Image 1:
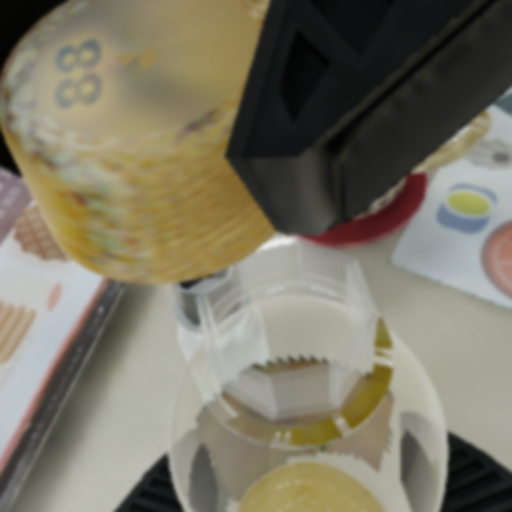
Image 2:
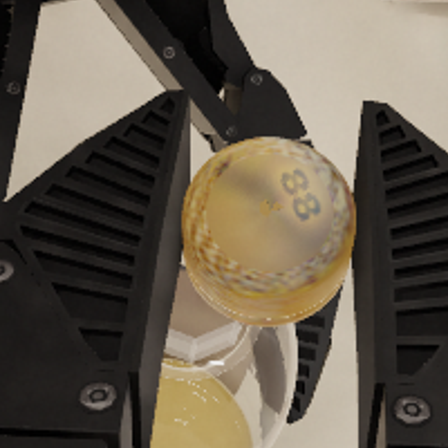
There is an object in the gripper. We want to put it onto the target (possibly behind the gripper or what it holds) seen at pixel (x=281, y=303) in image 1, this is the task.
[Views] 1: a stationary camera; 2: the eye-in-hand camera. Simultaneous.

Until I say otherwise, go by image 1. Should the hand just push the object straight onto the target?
No. Swing the object's top 4° left and 2° away from the camera, pivoting on its bottom. Move the object 1.06 cm right and 0.57 cm toward the camera. Then slide it straight on.
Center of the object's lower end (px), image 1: (167,177)
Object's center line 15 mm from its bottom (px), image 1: (144,69)
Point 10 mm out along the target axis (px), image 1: (276,262)
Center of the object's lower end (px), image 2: (267,246)
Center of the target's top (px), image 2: (194,283)
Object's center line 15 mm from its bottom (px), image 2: (269,215)
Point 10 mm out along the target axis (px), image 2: (197,267)
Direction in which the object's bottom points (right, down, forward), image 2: [-0.08, 0.43, 0.90]
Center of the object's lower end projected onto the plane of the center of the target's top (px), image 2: (254,288)
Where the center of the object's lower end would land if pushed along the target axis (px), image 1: (202,288)
